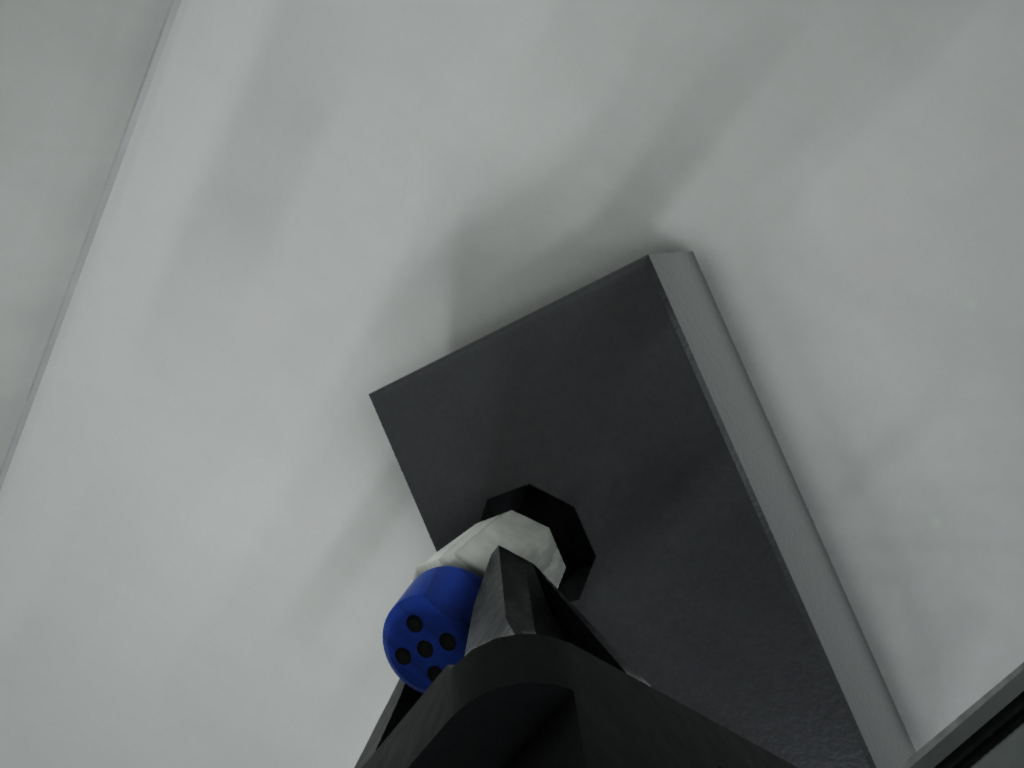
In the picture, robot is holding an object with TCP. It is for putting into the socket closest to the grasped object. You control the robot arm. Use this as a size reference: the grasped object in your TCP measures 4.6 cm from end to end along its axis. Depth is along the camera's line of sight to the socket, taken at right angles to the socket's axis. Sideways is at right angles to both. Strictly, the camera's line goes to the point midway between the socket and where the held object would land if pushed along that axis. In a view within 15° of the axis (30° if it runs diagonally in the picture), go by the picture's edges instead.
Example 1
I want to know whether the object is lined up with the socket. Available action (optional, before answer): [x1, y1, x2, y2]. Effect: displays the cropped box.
[360, 370, 730, 740]
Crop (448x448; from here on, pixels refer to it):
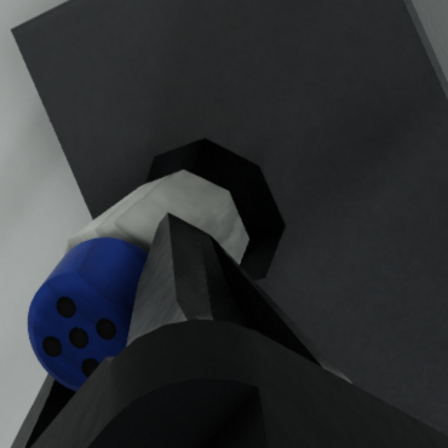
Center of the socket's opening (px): [208, 216]
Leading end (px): [188, 231]
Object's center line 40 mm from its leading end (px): [97, 320]
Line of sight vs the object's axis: 27°
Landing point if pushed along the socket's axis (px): [198, 223]
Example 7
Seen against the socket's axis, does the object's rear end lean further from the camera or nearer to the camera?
Nearer
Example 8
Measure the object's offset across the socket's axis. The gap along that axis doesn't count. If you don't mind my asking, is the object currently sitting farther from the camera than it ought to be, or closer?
farther
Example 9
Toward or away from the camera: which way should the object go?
Toward the camera
